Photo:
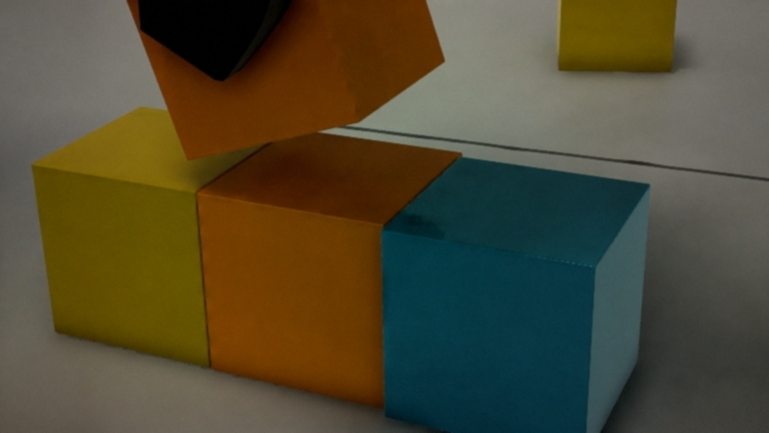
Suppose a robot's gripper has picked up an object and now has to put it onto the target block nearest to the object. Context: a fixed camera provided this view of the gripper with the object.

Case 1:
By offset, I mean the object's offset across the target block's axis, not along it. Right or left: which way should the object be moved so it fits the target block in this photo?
right
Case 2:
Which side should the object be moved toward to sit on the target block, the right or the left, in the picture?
right
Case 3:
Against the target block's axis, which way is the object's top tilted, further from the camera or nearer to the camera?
further
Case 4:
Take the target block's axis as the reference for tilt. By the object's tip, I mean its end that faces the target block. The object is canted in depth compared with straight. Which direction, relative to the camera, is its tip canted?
Toward the camera
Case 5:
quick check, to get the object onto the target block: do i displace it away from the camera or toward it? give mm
toward the camera, 1 mm
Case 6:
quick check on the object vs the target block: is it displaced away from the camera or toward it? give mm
away from the camera, 1 mm
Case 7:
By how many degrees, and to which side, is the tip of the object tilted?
17° to the right
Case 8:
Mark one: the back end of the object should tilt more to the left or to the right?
right
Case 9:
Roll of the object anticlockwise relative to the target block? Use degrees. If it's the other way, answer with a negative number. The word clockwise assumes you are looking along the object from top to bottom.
-1
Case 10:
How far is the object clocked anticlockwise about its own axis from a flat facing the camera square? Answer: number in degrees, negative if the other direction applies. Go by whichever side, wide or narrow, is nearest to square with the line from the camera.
-33
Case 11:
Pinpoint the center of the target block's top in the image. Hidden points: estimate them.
(334, 171)
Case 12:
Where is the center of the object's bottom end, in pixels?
(319, 110)
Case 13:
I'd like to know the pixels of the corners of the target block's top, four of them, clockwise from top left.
(194, 193), (292, 127), (464, 151), (384, 225)
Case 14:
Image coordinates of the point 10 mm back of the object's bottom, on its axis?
(303, 62)
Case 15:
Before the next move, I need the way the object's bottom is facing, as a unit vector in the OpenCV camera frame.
[0.31, 0.92, 0.25]
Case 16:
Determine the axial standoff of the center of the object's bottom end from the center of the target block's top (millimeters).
13
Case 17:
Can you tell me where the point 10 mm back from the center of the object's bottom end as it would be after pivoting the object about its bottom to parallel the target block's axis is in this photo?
(317, 61)
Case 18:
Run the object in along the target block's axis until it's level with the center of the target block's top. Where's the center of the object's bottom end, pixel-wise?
(322, 170)
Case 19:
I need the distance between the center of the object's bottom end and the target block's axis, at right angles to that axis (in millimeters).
3
